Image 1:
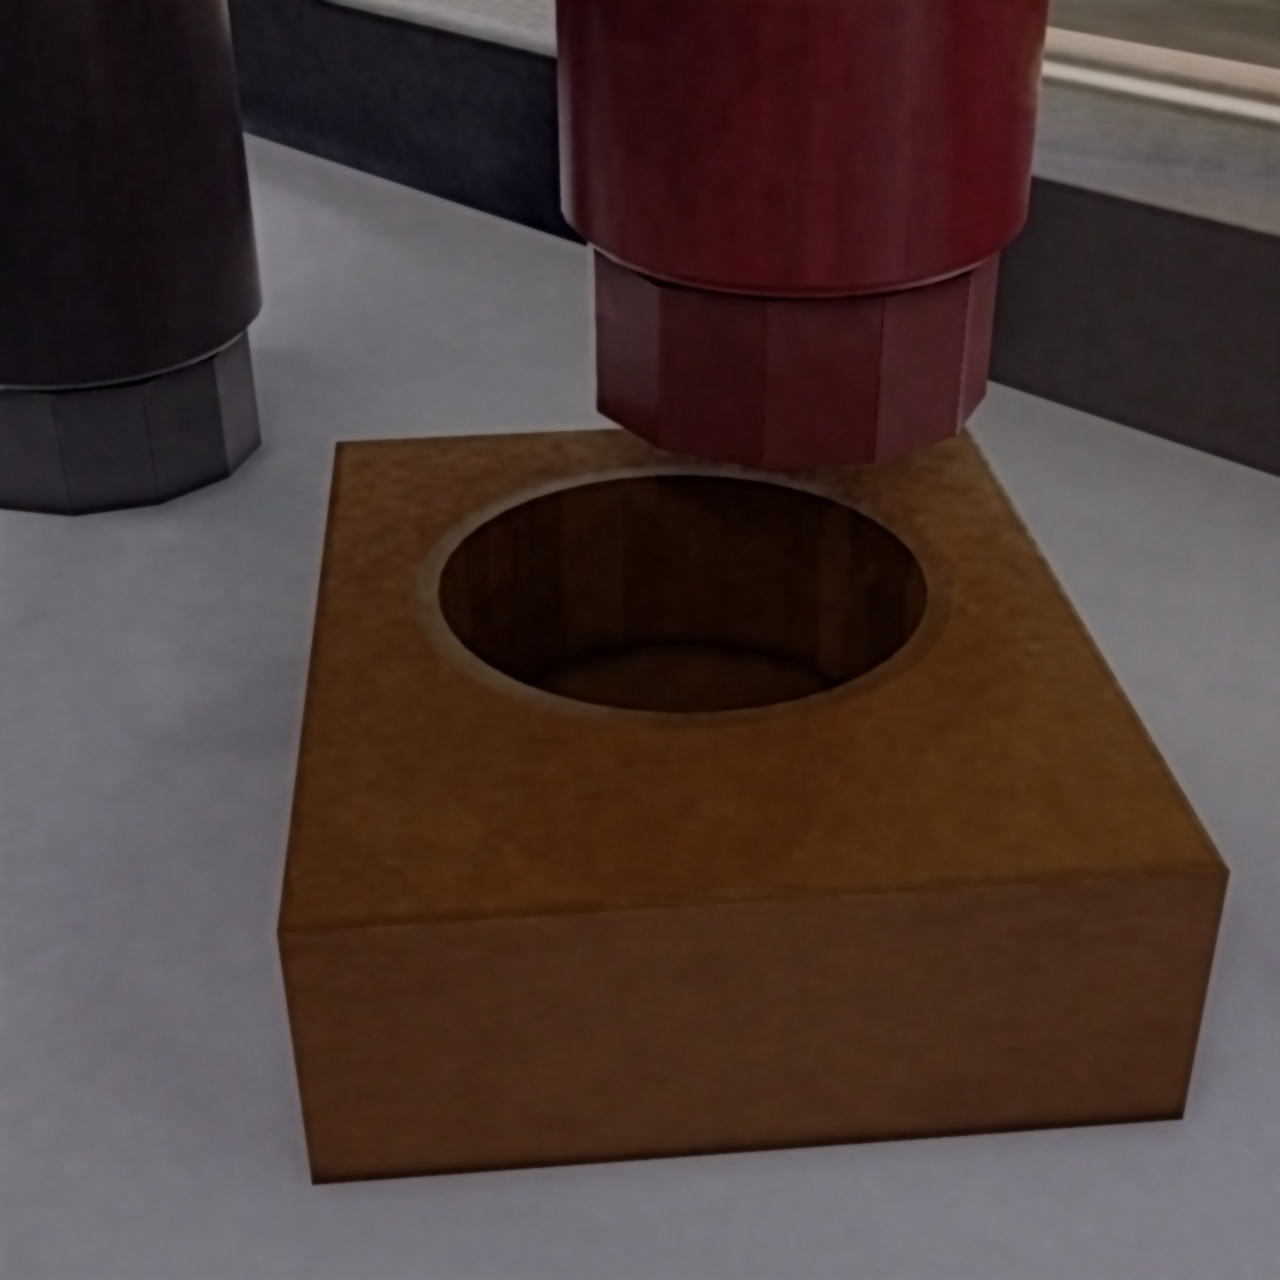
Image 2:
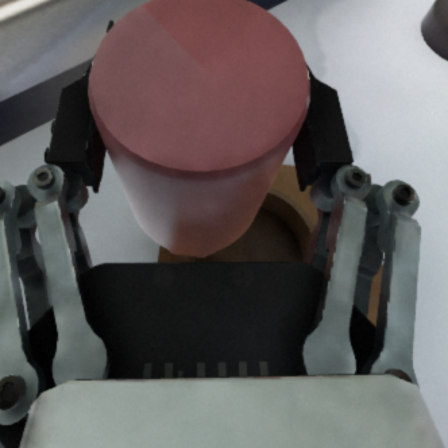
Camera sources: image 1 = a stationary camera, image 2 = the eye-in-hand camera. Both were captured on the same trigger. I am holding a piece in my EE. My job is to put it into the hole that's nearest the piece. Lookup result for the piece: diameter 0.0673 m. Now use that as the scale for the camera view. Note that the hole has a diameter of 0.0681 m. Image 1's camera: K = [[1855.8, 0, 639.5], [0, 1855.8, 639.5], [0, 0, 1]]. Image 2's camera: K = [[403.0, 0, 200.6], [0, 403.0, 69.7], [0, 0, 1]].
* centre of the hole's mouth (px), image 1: (681, 580)
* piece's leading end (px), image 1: (784, 382)
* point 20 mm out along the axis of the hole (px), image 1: (681, 449)
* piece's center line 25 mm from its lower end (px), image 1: (790, 224)
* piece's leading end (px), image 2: (194, 200)
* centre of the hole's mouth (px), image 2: (254, 249)
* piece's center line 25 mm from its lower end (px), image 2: (195, 185)
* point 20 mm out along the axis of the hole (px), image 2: (259, 242)
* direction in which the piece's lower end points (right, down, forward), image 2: [-0.02, 0.57, 0.82]
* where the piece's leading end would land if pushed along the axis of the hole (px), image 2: (194, 206)
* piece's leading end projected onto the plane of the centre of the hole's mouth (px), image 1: (782, 462)
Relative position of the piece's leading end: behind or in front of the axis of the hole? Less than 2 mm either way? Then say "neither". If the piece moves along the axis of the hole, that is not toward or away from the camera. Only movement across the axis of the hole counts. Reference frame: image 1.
behind
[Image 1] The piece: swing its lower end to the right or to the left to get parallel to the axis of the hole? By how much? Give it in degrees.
0°
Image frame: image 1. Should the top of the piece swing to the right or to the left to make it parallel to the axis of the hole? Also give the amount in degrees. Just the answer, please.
0°
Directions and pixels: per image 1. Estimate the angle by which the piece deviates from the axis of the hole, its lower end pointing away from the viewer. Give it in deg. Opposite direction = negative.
1
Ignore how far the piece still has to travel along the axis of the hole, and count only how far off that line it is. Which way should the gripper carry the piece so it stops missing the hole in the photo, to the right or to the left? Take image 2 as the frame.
It should carry it to the right.
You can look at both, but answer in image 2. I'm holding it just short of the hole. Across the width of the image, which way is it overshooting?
To the left.
